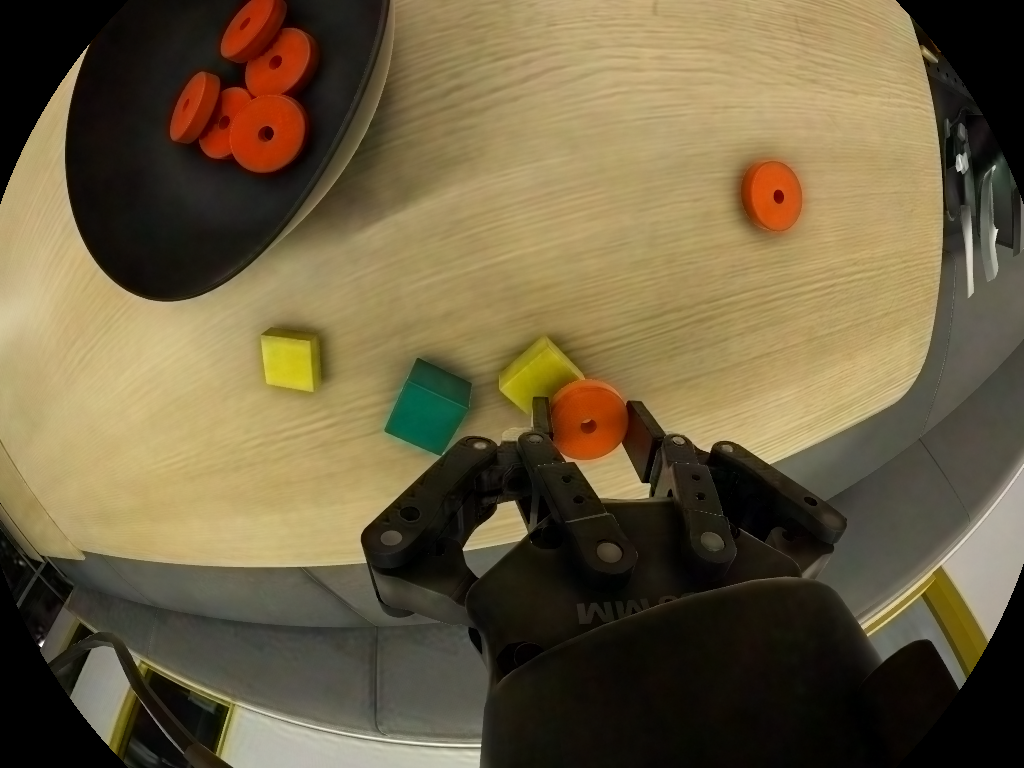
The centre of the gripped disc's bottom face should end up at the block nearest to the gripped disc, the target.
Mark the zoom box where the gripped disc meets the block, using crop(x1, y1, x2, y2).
crop(400, 250, 690, 540)
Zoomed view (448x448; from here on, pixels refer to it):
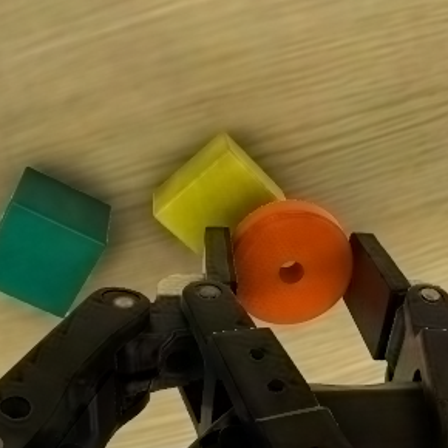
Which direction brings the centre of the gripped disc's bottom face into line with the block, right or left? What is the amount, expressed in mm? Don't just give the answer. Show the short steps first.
Leading end at (286, 256), block at (223, 215)
Gap along the axis ≈ 11.6 mm
Pushed straight on, it lands at (279, 235)
Its miss has a component of 47.8 px right
Scale that way ≈ 3.2 px/mm
Offset = 47.8 / 3.2 = 14.9 mm
Final answer: 14.9 mm left
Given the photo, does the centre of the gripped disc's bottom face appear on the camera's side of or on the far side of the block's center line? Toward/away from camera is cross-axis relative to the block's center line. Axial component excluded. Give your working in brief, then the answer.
Leading end at (286, 256), block at (223, 215)
Gap along the axis ≈ 11.6 mm
Pushed straight on, it lands at (279, 235)
Its miss has a component of 35.0 px away from the camera
Scale that way ≈ 2.73 px/mm
Offset = 35.0 / 2.73 = 12.8 mm
Final answer: Far side
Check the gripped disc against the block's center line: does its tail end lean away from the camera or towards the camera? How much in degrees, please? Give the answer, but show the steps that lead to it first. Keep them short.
If it were straight, the gripped disc would be seen about 36° from end-on
It's seen about 28° from end-on
Its tail end leans 36 - 28 = 8° towards the camera, so its leading end points away from the camera
Final answer: 8 deg towards
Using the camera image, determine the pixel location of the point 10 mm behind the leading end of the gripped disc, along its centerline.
(292, 271)
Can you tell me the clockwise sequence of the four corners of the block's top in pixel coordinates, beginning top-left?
(151, 216), (229, 149), (293, 215), (218, 274)
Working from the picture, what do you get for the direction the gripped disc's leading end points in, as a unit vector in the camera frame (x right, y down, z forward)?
[0.01, -0.37, 0.93]
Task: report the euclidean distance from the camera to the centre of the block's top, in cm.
17.7 cm
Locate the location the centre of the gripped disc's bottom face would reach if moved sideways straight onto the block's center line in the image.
(228, 235)
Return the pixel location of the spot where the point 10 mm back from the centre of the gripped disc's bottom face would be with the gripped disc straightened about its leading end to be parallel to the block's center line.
(293, 275)
